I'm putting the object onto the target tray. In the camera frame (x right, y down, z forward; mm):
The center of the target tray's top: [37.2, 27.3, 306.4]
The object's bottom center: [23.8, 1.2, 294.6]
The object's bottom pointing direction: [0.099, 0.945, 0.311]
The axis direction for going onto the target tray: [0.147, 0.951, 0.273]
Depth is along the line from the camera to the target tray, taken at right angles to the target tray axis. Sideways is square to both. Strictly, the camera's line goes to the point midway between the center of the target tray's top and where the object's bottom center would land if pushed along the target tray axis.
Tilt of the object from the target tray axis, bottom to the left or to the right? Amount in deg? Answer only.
left, 3°

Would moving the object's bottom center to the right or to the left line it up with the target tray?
right

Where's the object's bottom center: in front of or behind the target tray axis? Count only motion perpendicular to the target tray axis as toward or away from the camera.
in front

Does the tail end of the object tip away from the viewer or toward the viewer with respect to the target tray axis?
toward
